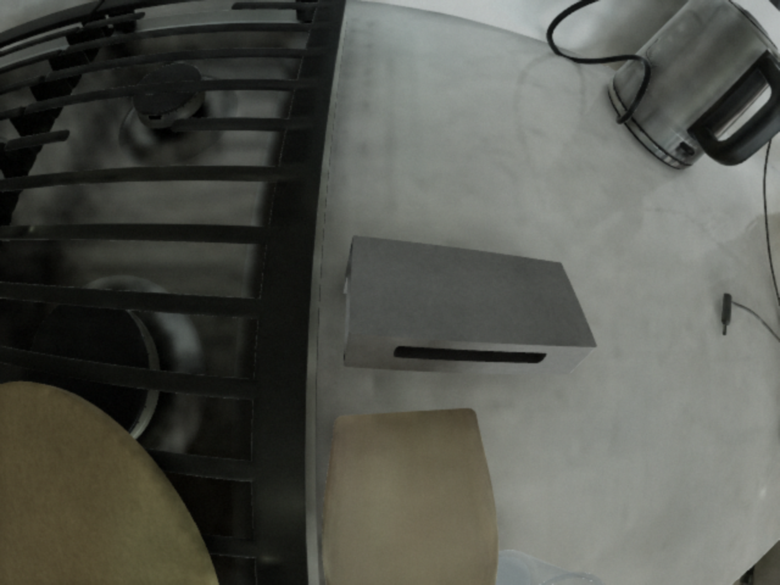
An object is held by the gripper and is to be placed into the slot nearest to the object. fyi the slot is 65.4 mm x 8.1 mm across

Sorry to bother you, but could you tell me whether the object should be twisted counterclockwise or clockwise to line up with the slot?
Clockwise
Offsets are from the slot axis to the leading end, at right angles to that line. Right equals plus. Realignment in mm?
31.4 mm
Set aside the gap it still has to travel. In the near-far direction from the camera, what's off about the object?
It's too far from the camera.
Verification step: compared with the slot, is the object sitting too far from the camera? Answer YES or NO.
YES
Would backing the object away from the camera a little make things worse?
Yes
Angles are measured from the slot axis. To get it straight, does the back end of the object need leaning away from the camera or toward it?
Away from the camera
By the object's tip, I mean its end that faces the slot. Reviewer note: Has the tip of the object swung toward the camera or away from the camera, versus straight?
The tip has swung 12° away from the camera.
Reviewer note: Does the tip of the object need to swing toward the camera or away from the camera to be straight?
The tip needs to swing 12° toward the camera.
